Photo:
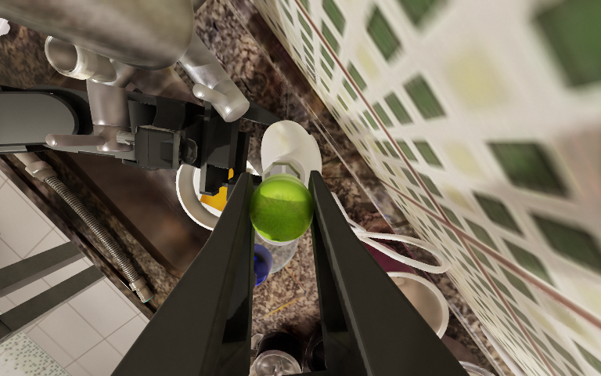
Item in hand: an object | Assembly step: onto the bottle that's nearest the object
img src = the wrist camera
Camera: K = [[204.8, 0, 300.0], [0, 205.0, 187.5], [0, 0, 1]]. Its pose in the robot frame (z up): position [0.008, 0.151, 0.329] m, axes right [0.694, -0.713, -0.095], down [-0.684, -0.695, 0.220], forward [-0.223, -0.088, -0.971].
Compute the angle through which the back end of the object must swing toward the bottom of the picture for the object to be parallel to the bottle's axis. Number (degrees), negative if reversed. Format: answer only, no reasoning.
4

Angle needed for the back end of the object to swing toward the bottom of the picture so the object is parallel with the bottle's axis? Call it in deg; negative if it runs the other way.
4

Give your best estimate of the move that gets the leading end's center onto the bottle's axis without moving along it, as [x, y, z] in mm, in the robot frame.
[4.8, 6.6, 0.0]

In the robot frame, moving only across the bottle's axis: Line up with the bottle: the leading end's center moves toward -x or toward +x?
+x

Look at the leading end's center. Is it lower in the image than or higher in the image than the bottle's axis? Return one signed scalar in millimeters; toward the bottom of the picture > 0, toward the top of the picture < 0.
8.0

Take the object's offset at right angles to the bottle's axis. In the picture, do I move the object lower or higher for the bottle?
Move it higher in the picture.

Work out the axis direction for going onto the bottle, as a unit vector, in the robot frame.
[0.00, 0.00, -1.00]

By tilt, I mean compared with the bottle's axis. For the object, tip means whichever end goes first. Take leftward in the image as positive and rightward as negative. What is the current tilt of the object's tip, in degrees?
10°

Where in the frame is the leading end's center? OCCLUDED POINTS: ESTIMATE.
[282, 199]

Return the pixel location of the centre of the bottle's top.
[280, 181]

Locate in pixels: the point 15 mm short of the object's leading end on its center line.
[282, 206]

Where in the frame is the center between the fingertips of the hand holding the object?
[281, 178]

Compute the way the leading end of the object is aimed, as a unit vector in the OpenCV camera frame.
[-0.09, -0.15, 0.98]

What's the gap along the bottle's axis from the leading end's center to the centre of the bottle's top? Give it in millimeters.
4.8 mm

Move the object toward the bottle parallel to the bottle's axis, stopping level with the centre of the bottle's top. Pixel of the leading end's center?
[283, 196]

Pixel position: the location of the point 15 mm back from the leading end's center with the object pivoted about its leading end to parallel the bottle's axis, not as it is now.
[275, 208]
